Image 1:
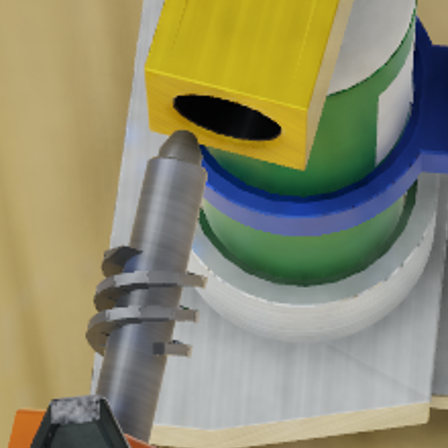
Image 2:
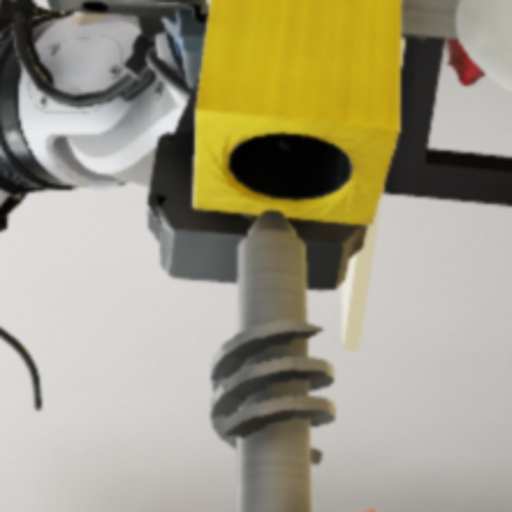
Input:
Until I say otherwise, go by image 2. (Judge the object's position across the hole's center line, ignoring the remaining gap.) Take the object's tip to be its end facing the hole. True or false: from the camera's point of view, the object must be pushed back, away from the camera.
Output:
False

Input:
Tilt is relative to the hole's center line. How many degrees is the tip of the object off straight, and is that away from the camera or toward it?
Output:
4°, away from the camera

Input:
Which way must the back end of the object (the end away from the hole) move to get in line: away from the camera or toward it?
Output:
Away from the camera

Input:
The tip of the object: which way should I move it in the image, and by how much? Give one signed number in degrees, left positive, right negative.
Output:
-4°

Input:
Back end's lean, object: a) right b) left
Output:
a

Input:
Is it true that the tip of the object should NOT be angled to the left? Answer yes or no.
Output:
yes

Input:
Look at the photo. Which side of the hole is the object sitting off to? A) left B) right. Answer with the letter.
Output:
A

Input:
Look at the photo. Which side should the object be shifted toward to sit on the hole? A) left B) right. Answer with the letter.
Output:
B

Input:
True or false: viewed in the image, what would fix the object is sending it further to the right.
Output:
True
